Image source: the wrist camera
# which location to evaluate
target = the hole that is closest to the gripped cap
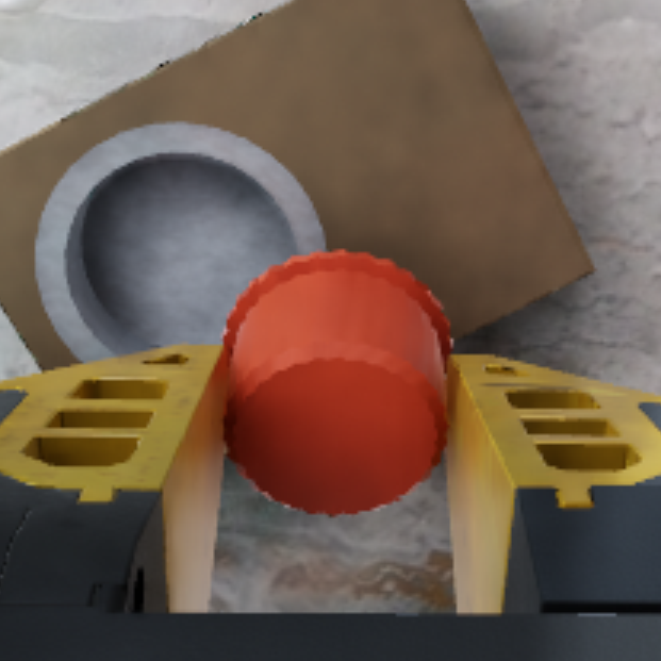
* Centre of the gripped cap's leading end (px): (338, 346)
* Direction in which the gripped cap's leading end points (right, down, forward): [-0.07, -0.57, 0.82]
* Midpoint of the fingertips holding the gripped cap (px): (338, 366)
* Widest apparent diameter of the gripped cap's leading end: 229 px
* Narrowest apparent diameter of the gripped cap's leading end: 185 px

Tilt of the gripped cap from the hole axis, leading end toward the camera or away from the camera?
Toward

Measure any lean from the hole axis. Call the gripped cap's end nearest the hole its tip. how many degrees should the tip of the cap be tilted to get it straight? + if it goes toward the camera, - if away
-18°
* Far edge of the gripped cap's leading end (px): (307, 432)

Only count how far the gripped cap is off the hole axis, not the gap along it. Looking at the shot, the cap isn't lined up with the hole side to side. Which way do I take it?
Left

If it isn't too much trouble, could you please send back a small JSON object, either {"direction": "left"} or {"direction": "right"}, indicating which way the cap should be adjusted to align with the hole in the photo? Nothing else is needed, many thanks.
{"direction": "left"}
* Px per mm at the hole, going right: 6.7
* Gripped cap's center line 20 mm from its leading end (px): (336, 434)
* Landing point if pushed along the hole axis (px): (340, 314)
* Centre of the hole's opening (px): (183, 267)

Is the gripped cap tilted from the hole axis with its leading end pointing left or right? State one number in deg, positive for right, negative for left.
-5

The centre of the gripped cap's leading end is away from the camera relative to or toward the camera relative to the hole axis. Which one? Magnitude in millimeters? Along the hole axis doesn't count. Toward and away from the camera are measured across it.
Away, 0.8 mm
